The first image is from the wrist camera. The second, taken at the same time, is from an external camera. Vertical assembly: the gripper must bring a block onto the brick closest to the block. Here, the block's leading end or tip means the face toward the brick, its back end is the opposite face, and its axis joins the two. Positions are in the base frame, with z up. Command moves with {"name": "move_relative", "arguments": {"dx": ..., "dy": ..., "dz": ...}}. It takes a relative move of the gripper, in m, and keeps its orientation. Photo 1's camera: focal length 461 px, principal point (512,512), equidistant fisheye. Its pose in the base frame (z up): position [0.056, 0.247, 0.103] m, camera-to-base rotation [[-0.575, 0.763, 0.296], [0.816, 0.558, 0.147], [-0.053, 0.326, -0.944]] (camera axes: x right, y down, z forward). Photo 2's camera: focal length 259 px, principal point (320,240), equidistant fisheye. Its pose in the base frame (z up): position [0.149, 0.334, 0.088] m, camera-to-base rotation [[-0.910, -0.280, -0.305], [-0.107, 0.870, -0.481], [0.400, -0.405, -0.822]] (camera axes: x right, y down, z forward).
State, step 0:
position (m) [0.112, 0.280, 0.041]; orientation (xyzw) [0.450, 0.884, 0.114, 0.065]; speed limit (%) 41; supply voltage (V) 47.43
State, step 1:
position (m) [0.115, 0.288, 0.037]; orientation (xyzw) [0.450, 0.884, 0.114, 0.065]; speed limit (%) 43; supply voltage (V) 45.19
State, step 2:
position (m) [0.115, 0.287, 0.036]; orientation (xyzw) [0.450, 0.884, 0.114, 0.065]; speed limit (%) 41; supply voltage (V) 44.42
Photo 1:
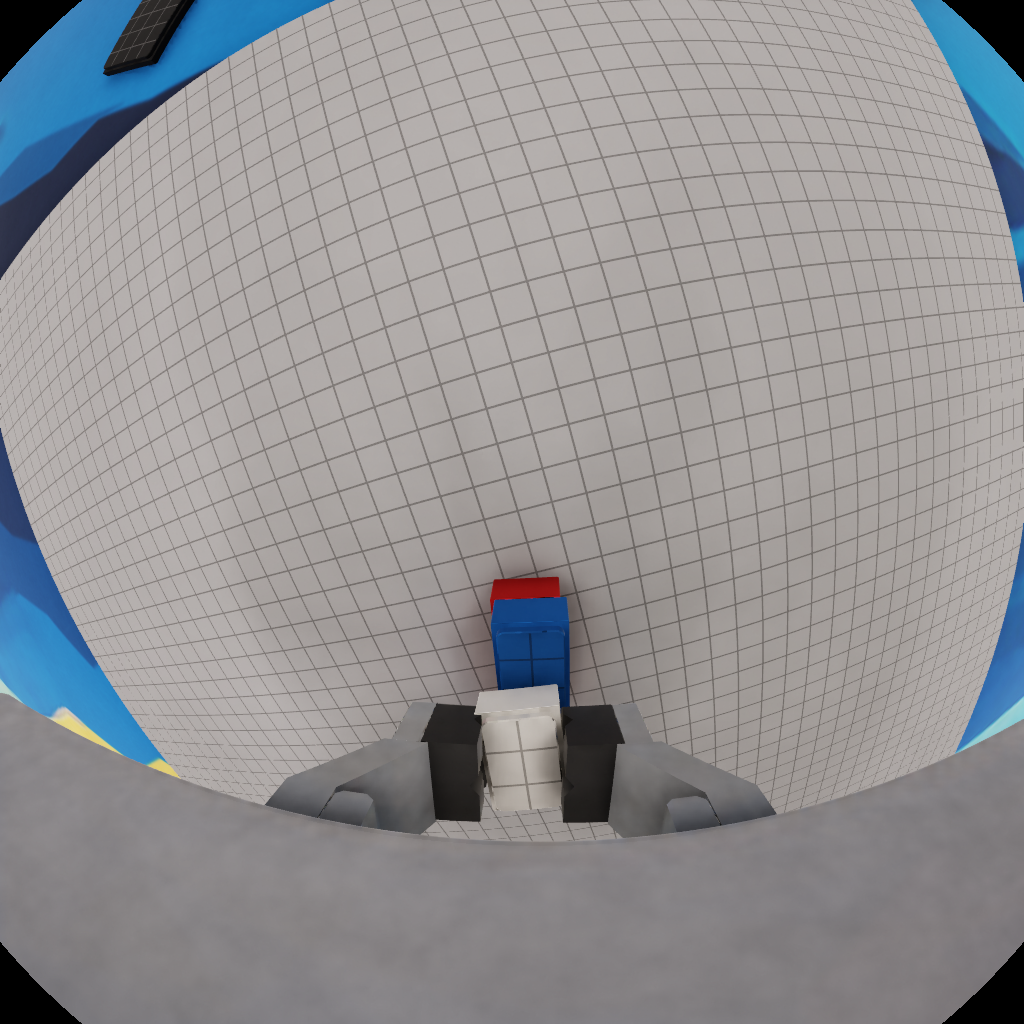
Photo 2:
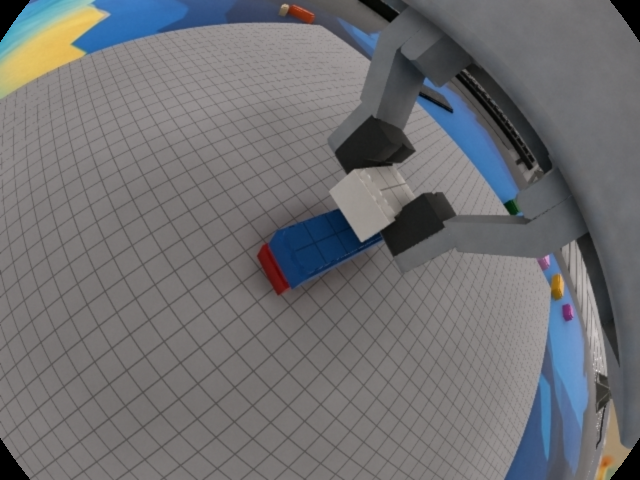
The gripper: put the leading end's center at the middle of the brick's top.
{"name": "move_relative", "arguments": {"dx": -0.001, "dy": 0.002, "dz": -0.007}}

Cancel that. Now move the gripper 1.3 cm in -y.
{"name": "move_relative", "arguments": {"dx": 0.000, "dy": -0.013, "dz": 0.000}}

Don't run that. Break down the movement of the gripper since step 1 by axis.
[0.000, -0.001, -0.001]
